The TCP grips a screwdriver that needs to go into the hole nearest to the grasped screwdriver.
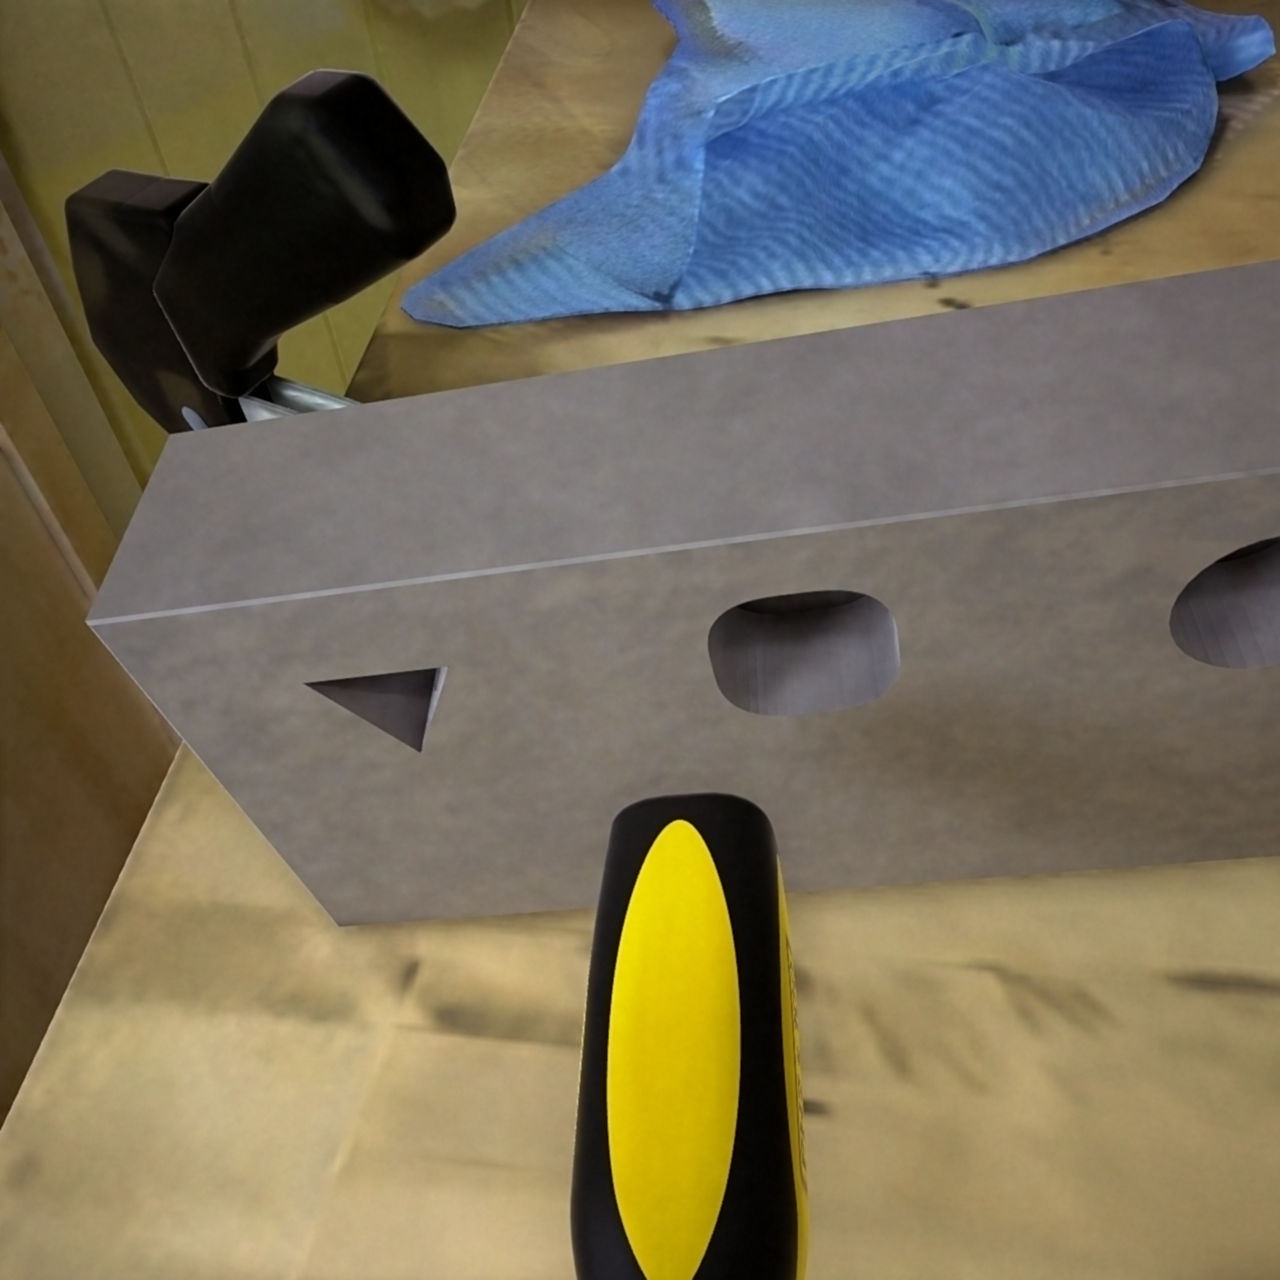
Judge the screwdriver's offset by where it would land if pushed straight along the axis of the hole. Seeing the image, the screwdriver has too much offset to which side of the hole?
The left
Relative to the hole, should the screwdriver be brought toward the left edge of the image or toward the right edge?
It should be brought toward the right edge.
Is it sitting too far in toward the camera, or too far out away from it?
Too far out away from it
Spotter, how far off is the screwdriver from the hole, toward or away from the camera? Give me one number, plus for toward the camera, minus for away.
-5 mm
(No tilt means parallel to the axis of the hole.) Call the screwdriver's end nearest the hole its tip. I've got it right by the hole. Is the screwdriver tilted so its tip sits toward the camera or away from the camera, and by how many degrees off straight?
Tip toward the camera, 3.5°
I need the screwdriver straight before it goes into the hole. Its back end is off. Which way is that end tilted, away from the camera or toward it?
Away from the camera.
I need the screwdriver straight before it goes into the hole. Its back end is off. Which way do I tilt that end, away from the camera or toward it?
Toward the camera.
